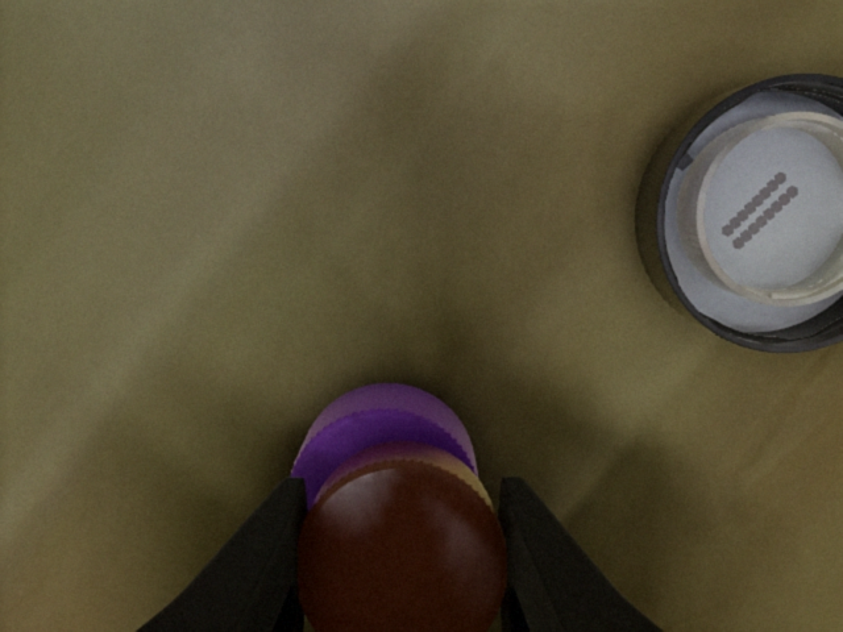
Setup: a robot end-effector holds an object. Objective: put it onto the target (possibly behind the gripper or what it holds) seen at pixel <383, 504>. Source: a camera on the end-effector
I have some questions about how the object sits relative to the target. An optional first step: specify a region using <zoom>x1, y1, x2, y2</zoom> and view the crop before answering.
<zoom>170, 182, 620, 632</zoom>
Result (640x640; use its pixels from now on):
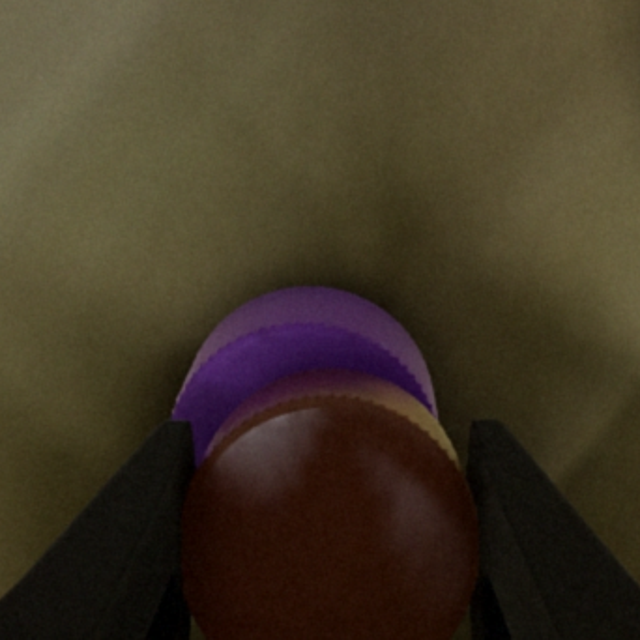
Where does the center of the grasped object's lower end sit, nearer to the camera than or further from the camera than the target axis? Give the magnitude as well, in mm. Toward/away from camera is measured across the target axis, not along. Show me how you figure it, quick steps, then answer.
Leading end at [331, 500], target at [303, 458]
Gap along the axis ≈ 3.2 mm
Pushed straight on, it lands at [331, 488]
Its miss has a component of 27.3 px further from the camera
Scale that way ≈ 8.33 px/mm
Offset = 27.3 / 8.33 = 3.3 mm
Final answer: further, 3.3 mm
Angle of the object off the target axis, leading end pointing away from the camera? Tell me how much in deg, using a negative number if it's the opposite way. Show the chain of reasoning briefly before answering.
Leading end at [331, 500]
10 mm back along its center line: [329, 528]
If it were straight, that would be at [328, 545]
The difference has a component of 16.1 px nearer to the camera
At about 9.22 px/mm, that's 16.1 / 9.22 = 1.7 mm
Its back end leans asin(1.7 / 10) = 10° that way, so its leading end points further from the camera
Final answer: 10
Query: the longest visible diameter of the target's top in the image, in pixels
277 px
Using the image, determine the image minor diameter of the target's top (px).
260 px
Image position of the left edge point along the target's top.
[164, 445]
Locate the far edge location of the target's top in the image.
[291, 586]
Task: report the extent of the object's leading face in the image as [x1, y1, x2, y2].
[197, 367, 464, 634]
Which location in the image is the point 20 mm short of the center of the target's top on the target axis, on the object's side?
[292, 545]
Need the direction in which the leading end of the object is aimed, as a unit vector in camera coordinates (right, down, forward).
[-0.01, 0.01, 1.00]
